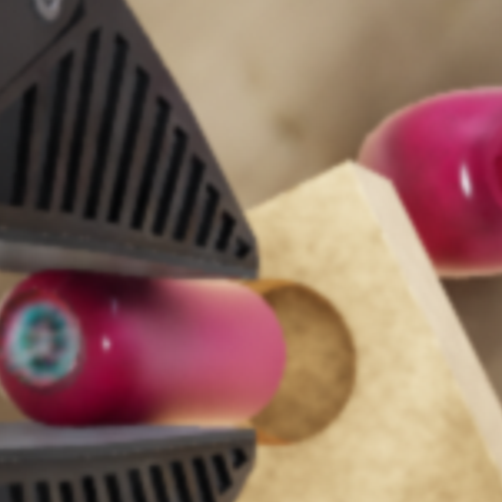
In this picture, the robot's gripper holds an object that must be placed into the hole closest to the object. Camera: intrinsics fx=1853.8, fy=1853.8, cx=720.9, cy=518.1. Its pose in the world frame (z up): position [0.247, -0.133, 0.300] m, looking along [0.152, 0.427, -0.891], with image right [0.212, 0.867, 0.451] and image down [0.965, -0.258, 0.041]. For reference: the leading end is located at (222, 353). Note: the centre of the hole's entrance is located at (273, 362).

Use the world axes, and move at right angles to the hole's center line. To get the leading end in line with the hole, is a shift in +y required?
yes
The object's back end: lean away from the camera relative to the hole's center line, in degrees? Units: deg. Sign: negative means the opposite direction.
13
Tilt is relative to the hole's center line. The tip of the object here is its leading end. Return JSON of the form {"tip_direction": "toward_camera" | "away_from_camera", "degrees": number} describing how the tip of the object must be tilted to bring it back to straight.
{"tip_direction": "away_from_camera", "degrees": 13}
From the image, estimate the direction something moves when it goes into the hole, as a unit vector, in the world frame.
[0.08, 0.47, -0.88]
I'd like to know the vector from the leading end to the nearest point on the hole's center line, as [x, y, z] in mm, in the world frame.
[2.2, 4.0, 2.4]
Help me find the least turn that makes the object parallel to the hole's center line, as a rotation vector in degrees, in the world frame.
[-12, 3, 0]
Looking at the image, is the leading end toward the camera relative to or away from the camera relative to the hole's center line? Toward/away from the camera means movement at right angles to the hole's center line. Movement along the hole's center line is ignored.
away
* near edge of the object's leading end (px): (288, 355)
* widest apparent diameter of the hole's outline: 169 px
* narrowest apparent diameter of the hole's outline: 164 px
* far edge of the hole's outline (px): (190, 360)
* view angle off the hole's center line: 15°
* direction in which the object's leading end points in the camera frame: [0.25, -0.07, 0.97]
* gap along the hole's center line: 5.4 mm
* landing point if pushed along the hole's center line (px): (234, 353)
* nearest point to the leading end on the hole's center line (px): (262, 362)
